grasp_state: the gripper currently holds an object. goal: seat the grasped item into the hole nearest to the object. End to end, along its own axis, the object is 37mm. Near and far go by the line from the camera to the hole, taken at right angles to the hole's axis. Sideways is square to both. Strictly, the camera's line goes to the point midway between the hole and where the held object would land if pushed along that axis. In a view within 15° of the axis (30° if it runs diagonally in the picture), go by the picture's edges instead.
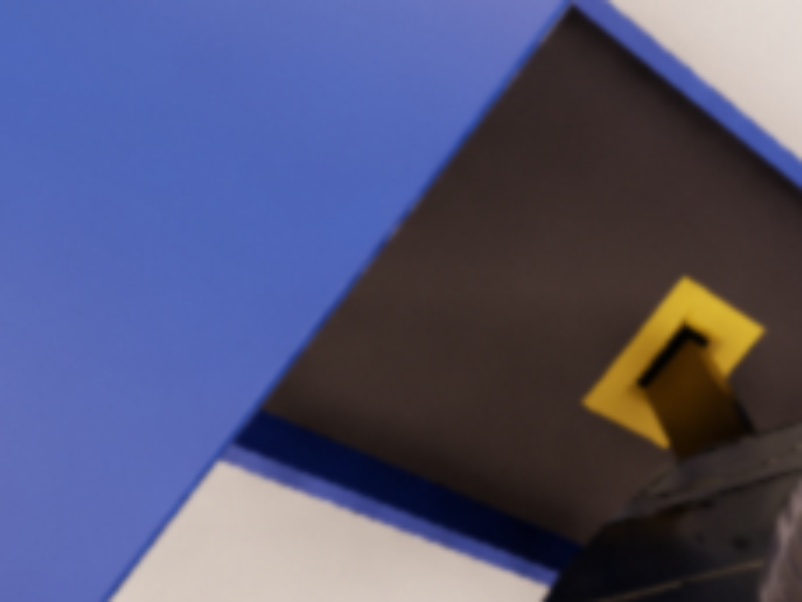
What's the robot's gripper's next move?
It's lined up and straight, so slide it straight in.

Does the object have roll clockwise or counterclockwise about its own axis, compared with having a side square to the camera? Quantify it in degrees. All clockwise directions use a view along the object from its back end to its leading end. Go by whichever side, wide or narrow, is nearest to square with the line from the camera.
Counterclockwise, 24 deg

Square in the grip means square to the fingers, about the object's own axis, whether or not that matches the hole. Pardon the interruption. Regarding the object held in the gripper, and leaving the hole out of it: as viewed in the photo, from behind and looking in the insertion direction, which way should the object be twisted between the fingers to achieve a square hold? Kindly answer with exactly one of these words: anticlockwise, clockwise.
clockwise

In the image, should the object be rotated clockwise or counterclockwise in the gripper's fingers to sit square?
clockwise

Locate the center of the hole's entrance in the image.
(675, 366)

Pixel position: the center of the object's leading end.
(676, 371)

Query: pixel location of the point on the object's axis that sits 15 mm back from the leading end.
(704, 423)

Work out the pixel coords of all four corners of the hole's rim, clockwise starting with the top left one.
(686, 319), (721, 342), (664, 410), (628, 390)

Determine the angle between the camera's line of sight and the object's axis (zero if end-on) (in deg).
35 deg

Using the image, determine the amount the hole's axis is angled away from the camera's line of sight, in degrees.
34 deg

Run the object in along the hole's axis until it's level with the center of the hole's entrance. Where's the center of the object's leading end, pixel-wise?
(674, 369)

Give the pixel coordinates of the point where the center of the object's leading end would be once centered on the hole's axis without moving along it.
(676, 368)
